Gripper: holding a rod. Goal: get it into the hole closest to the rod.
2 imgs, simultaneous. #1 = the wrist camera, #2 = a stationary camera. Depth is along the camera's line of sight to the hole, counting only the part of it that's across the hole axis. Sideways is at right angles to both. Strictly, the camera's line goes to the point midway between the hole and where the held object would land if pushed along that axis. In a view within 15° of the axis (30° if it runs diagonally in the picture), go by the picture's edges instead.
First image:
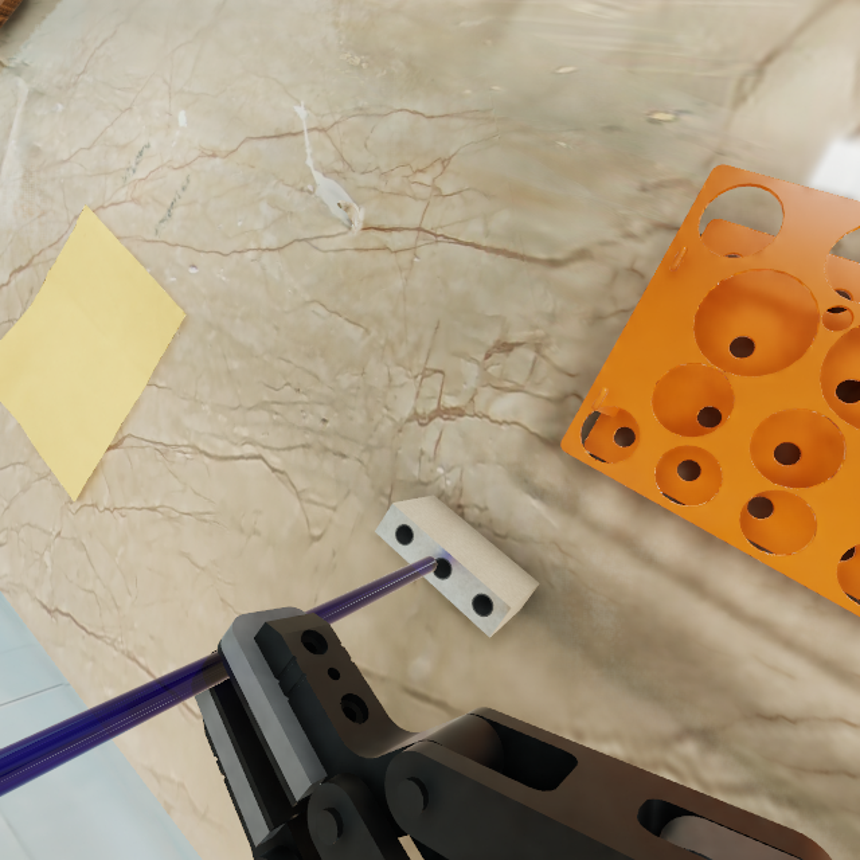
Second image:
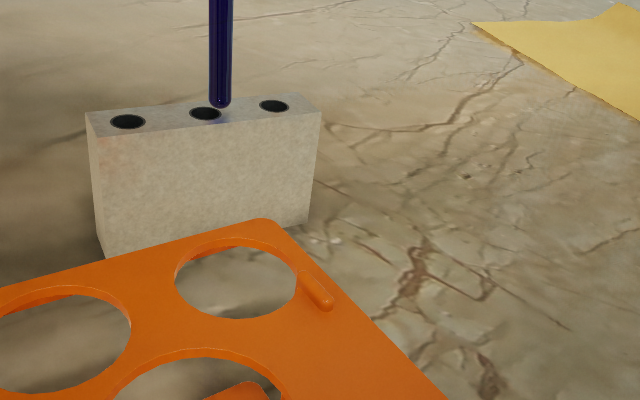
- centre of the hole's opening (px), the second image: (205, 113)
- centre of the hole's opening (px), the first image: (442, 568)
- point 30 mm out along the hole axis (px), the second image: (207, 2)
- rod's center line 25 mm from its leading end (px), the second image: (220, 18)
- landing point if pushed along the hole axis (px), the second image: (219, 111)
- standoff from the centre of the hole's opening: 1 mm
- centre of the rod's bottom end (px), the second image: (219, 107)
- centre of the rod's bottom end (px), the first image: (432, 562)
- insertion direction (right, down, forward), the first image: [0.45, 0.03, 0.89]
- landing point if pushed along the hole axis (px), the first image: (433, 562)

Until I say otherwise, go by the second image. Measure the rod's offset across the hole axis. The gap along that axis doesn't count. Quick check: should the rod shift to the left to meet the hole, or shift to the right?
It should shift to the left.

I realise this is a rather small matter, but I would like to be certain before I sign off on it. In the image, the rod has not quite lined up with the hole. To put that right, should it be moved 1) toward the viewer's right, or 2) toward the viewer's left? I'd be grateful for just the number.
2

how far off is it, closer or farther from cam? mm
farther, 2 mm

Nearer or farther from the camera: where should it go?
nearer
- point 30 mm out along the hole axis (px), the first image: (404, 586)
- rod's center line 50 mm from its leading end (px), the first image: (364, 595)

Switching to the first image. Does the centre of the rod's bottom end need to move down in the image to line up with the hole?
yes

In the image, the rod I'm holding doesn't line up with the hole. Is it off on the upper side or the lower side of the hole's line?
upper
